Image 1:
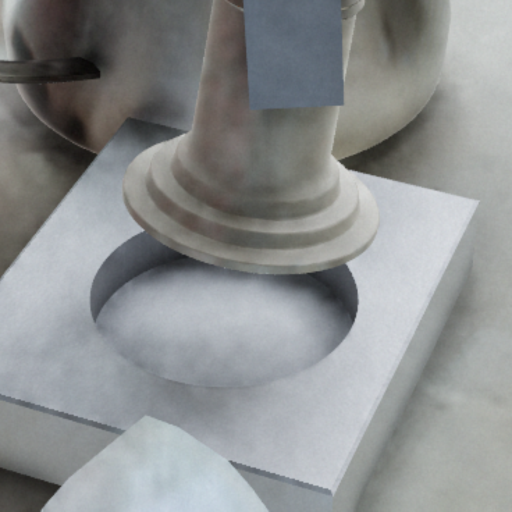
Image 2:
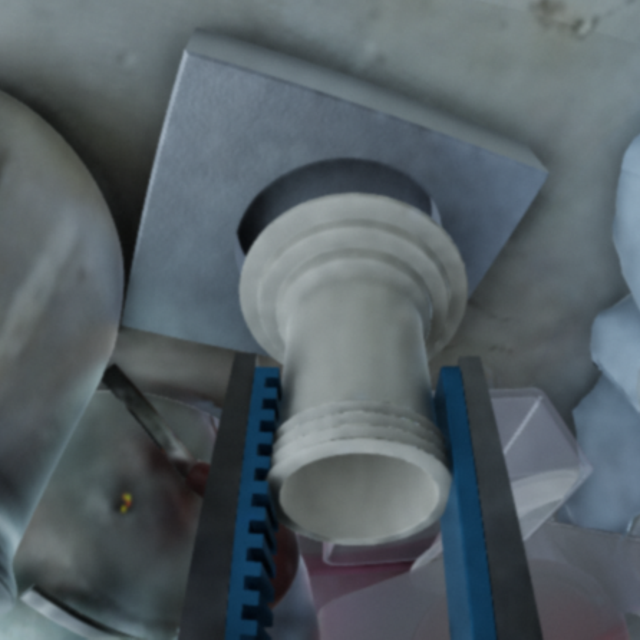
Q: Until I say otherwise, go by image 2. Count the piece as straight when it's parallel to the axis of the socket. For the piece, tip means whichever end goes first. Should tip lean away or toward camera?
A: toward

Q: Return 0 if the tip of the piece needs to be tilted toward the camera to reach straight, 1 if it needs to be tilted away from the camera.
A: 0

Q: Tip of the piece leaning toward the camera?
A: No

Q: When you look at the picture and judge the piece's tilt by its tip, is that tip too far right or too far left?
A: The tip is too far right.

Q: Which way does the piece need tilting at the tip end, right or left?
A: Left

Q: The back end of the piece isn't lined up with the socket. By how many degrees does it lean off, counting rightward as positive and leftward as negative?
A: -6.0°

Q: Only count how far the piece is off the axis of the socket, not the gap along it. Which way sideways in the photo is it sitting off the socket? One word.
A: right

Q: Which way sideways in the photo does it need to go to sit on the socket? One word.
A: left

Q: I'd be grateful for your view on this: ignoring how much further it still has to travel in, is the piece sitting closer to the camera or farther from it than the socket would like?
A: closer

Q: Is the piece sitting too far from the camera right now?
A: No

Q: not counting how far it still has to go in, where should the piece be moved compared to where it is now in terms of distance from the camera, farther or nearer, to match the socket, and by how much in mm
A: farther, 5.0 mm
